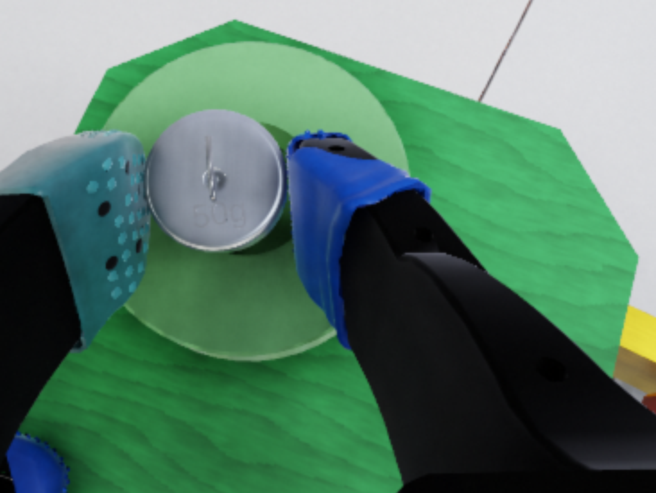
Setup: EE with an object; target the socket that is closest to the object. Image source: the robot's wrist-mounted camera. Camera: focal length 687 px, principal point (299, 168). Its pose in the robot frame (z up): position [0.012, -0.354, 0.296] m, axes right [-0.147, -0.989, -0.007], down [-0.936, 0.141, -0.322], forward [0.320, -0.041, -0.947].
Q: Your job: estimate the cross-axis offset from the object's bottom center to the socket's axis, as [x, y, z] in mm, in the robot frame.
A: [2.9, -4.1, 0.0]
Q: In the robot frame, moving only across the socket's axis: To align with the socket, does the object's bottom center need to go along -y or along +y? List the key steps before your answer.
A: Move right ≈ 4.6 mm, along [0.18, -0.98, 0.00]
Move farther from the camera ≈ 2.2 mm, along [0.98, 0.18, 0.00]
y: 4.6 × -0.98 + 2.2 × 0.18 = -4.1 mm
Answer: -y
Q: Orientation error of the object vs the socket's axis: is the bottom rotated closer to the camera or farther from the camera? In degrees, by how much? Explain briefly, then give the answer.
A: Bottom at (223, 187)
20 mm back along its center line: (211, 175)
If it were straight, that would be at (209, 151)
The difference has a component of 22.9 px closer to the camera
At about 5.76 px/mm, that's 22.9 / 5.76 = 4.0 mm
Its back end leans asin(4.0 / 20) = 12° that way, so its bottom points farther from the camera
Answer: 12° farther
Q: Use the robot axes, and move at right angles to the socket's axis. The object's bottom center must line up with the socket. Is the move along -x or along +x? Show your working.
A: Move right ≈ 4.6 mm, along [0.18, -0.98, 0.00]
Move farther from the camera ≈ 2.2 mm, along [0.98, 0.18, 0.00]
x: 4.6 × 0.18 + 2.2 × 0.98 = 3.0 mm
Answer: +x
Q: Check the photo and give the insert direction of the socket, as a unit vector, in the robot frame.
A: [0.00, 0.00, -1.00]
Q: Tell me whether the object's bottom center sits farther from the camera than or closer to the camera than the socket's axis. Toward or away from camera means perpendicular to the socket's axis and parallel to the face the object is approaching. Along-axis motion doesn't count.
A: Closer
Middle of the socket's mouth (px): (247, 186)
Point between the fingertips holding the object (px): (220, 163)
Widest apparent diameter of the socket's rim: 141 px
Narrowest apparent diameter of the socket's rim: 133 px
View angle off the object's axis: 8°
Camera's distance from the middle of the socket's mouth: 14.2 cm
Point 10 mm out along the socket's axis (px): (242, 170)
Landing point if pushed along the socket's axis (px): (228, 202)
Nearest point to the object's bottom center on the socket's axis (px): (242, 170)
